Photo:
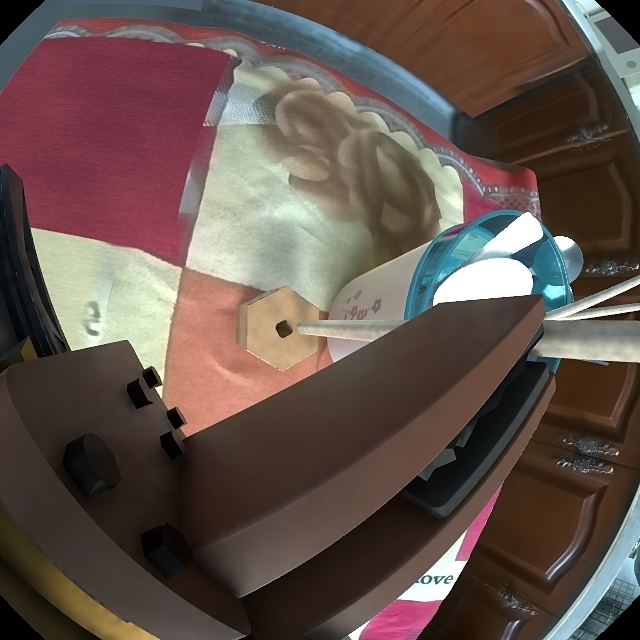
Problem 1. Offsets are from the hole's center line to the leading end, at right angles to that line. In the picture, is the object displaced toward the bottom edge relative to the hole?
No
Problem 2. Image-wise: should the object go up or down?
Down
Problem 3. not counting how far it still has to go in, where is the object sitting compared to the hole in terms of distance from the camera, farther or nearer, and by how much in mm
farther, 9 mm
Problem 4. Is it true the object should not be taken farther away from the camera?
Yes
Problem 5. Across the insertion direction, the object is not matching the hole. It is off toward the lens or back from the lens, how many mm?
Back from the lens, 9 mm.
